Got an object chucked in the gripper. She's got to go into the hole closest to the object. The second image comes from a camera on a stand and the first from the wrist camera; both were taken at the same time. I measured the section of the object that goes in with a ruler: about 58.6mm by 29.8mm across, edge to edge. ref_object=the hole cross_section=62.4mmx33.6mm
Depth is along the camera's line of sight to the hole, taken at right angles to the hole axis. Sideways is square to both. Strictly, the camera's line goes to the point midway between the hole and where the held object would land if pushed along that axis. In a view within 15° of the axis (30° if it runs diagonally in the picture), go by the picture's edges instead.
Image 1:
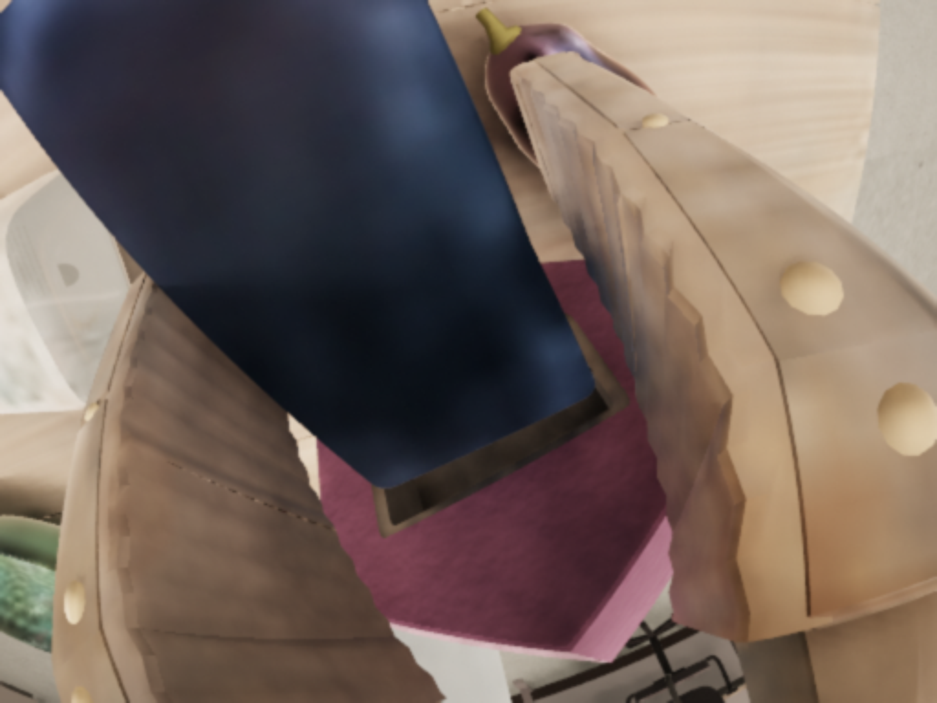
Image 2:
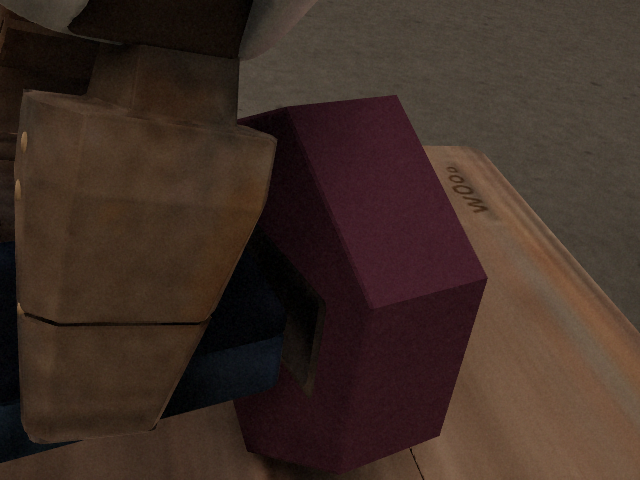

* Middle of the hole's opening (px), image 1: (479, 421)
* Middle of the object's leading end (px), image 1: (474, 404)
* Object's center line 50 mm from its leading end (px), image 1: (371, 253)
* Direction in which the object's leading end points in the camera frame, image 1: [0.40, 0.64, 0.65]
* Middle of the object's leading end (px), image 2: (250, 292)
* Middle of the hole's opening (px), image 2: (264, 287)
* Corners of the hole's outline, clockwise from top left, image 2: (227, 195), (319, 301), (305, 389), (221, 275)
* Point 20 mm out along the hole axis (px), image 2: (206, 300)
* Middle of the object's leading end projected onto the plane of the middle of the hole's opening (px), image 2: (262, 290)
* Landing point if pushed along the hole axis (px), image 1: (481, 413)
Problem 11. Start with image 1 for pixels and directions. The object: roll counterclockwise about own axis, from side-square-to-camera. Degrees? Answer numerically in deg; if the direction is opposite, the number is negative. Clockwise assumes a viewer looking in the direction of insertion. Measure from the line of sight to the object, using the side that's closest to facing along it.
-12
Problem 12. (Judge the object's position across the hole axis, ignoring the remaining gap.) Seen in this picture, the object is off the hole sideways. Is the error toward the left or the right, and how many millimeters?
Toward the right, 1.8 mm
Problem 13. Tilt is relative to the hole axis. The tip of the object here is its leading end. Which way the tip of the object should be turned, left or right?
It should be turned to the right.
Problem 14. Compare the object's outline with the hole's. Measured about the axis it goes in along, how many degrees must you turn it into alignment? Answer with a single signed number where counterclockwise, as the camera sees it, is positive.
+2 degrees
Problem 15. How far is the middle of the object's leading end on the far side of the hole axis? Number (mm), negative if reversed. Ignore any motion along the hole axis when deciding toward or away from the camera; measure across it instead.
1.7
